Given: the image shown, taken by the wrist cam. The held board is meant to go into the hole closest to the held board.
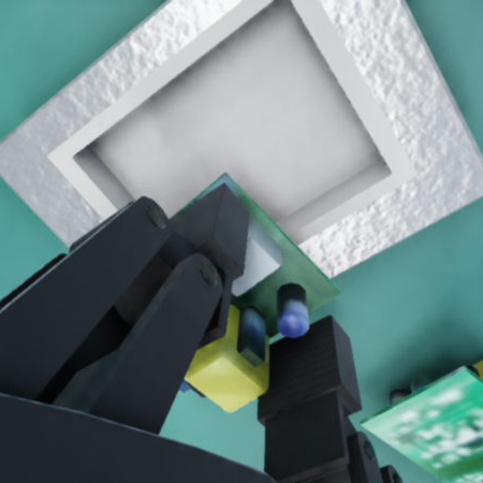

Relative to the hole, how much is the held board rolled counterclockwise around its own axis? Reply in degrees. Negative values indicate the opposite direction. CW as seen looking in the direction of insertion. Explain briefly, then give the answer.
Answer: Across its leading end, its midline runs from (140, 242) to (256, 343)
Matched to the hole, that would run from (148, 237) to (249, 348)
So it's rolled about 7° counterclockwise
Answer: +7
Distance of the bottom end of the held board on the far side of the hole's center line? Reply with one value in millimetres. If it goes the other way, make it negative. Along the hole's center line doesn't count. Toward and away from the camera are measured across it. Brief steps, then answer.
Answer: Leading end at (202, 296), hole at (230, 165)
Gap along the axis ≈ 6.0 mm
Pushed straight in, it lands at (204, 282)
Its miss has a component of 118.9 px farther from the camera
Scale that way ≈ 4.19 px/mm
Offset = 118.9 / 4.19 = 28.4 mm
Answer: +28.4
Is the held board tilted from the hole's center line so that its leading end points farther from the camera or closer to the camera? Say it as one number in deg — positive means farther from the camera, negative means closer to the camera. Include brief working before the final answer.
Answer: If it were straight, the held board would be seen about 34° from end-on
It's seen about 38° from end-on
Its rear end leans 38 - 34 = 4° farther from the camera, so its leading end points closer to the camera
Answer: -4
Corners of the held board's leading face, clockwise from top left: (70, 302), (225, 170), (341, 290), (184, 389)
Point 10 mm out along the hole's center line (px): (227, 182)
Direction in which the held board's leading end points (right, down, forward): [0.06, -0.54, 0.84]
